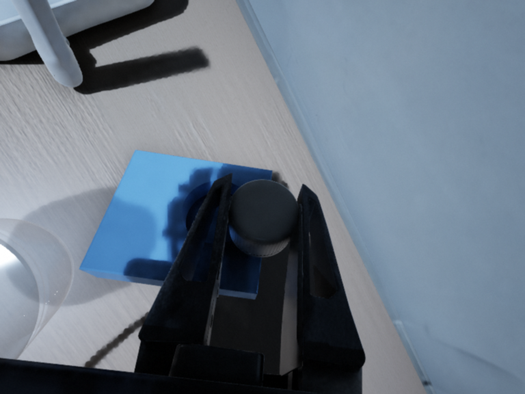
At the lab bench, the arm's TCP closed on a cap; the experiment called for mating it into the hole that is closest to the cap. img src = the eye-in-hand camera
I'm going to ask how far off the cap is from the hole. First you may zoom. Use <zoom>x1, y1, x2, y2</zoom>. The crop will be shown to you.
<zoom>180, 90, 440, 350</zoom>
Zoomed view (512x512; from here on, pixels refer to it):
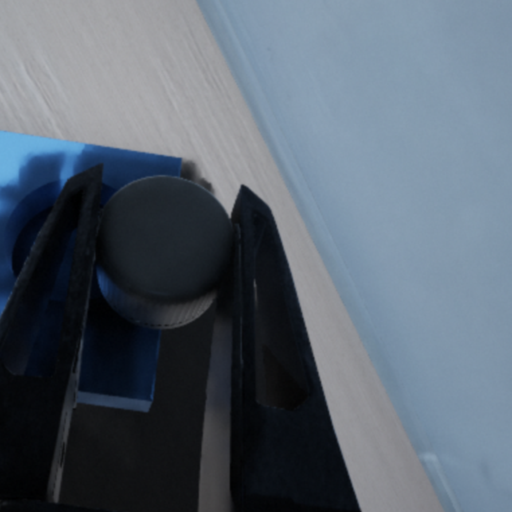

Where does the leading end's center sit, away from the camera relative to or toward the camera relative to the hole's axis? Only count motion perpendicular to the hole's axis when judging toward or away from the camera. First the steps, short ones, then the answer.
Leading end at [159, 267], hole at [74, 236]
Gap along the axis ≈ 2.2 mm
Pushed straight in, it lands at [158, 271]
Its miss has a component of 34.0 px toward the camera
Scale that way ≈ 3.72 px/mm
Offset = 34.0 / 3.72 = 9.1 mm
Answer: Toward

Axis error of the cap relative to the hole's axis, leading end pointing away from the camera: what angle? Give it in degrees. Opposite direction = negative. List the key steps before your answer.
Leading end at [159, 267]
10 mm back along its center line: [162, 250]
If it were straight, that would be at [163, 250]
The difference has a component of 0.5 px toward the camera
At about 4.11 px/mm, that's 0.5 / 4.11 = 0.1 mm
Its rear end leans asin(0.1 / 10) = 1° that way, so its leading end points away from the camera
Answer: 1

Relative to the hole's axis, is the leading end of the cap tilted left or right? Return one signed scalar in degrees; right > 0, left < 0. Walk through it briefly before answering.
Leading end at [159, 267]
10 mm back along its center line: [162, 250]
If it were straight, that would be at [163, 250]
The difference has a component of 0.6 px left
At about 4.47 px/mm, that's 0.6 / 4.47 = 0.1 mm
Its rear end leans asin(0.1 / 10) = 1° that way, so its leading end points right
Answer: 1

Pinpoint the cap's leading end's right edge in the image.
[220, 268]

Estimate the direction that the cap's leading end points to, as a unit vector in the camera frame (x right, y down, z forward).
[-0.08, 0.48, 0.88]
